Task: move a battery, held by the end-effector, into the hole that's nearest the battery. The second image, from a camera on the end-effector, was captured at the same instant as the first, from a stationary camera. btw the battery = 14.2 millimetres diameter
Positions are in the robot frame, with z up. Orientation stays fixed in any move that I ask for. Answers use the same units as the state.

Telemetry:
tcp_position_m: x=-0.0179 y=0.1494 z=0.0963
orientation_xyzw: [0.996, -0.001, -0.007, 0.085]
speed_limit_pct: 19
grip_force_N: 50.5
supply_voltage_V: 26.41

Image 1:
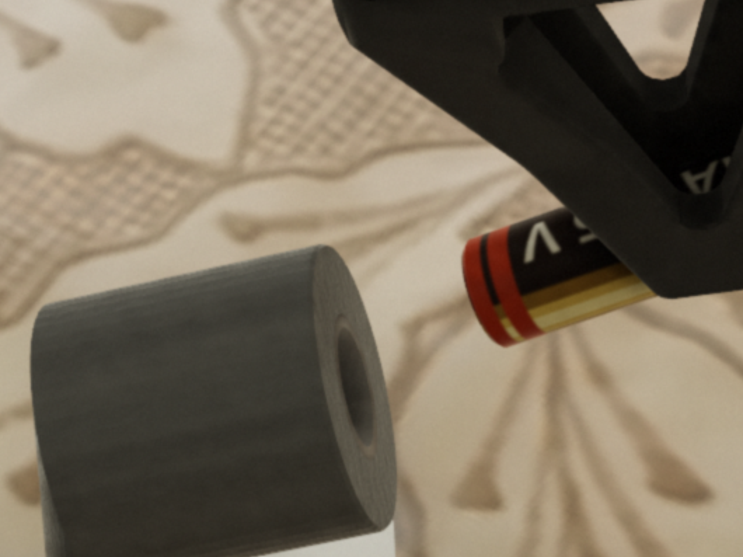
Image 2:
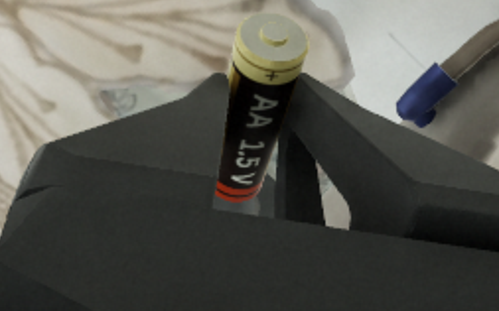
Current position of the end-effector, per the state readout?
x=-0.0179 y=0.1494 z=0.0963
